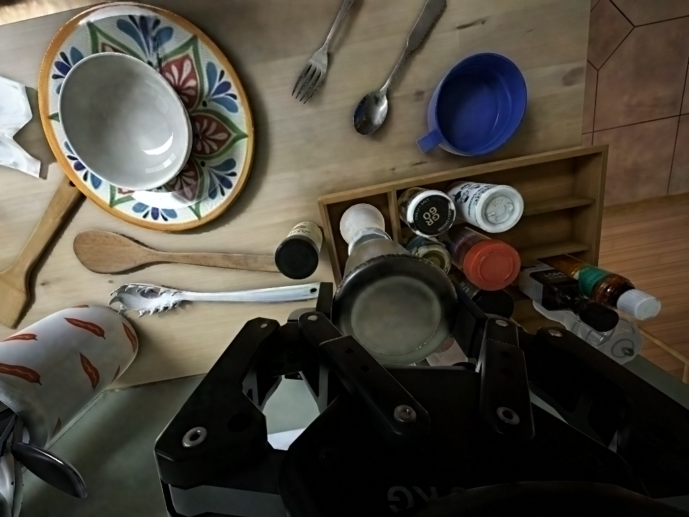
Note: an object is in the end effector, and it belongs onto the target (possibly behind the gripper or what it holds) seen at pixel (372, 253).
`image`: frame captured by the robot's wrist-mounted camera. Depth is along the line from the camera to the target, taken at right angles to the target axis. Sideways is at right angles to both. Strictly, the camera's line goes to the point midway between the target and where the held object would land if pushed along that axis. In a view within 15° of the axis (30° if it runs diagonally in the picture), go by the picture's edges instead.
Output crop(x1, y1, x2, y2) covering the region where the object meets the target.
crop(270, 170, 450, 350)
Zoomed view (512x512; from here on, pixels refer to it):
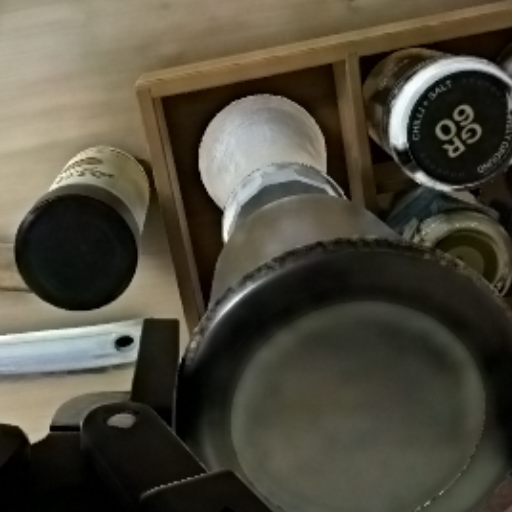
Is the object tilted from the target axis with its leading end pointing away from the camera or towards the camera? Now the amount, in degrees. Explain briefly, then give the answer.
If it were straight, the object would be seen about 21° from end-on
It's seen about 23° from end-on
Its tail end leans 23 - 21 = 2° away from the camera, so its leading end points towards the camera
Answer: 2° towards
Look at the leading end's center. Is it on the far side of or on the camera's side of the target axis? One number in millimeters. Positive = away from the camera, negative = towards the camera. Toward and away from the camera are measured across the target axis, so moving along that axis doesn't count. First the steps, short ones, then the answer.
Leading end at (308, 286), target at (290, 237)
Gap along the axis ≈ 80.2 mm
Pushed straight on, it lands at (279, 206)
Its miss has a component of 33.2 px towards the camera
Scale that way ≈ 2.78 px/mm
Offset = 33.2 / 2.78 = 11.9 mm
Answer: -11.9
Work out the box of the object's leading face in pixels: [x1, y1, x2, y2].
[212, 193, 405, 373]
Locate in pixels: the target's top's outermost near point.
(269, 179)
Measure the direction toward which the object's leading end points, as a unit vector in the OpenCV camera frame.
[-0.02, -0.32, 0.95]
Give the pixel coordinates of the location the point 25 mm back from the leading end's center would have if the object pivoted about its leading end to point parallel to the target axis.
(323, 326)
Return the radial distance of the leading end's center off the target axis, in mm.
11.9
